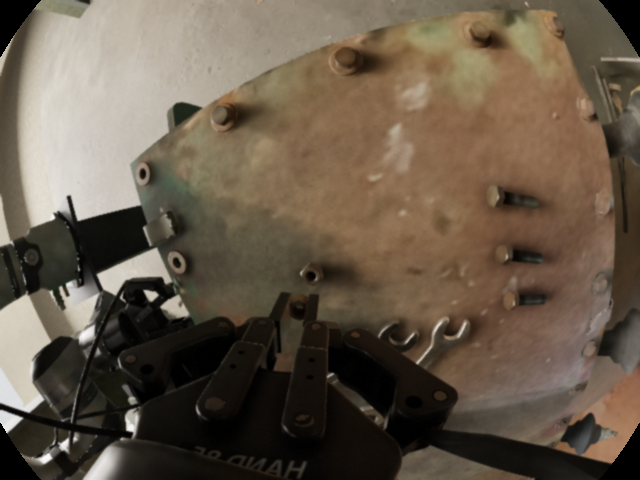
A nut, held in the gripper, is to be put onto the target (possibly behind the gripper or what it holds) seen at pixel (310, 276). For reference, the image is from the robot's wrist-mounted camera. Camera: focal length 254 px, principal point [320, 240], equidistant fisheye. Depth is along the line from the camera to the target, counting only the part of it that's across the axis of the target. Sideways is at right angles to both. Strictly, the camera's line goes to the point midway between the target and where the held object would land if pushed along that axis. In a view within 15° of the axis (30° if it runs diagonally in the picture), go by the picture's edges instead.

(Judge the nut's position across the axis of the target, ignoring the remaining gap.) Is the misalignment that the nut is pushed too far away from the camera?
Yes
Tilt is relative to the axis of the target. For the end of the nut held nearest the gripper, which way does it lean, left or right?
right
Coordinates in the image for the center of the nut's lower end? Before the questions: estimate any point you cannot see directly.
[300, 303]
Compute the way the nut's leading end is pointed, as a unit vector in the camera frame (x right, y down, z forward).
[0.06, -0.35, 0.93]
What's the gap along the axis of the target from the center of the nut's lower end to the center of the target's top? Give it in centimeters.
2.60 cm
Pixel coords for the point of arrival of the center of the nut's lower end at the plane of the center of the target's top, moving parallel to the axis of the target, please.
[309, 286]
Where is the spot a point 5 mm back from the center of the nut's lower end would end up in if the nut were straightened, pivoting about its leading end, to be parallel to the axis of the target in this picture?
[298, 307]
